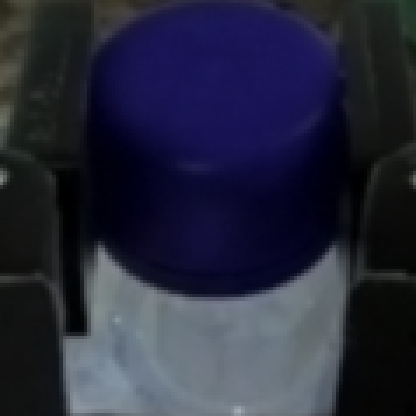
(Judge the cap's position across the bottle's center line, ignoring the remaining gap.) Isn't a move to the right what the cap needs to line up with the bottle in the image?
Yes
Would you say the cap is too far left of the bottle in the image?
Yes
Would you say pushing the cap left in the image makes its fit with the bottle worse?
Yes
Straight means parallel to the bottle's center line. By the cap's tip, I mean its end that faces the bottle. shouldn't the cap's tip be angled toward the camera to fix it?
no
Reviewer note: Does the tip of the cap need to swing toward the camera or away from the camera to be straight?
The tip needs to swing 17° away from the camera.
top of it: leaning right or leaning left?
left
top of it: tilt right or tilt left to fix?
right
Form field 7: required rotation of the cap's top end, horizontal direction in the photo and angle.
Right, 5°
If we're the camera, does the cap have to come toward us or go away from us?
toward us
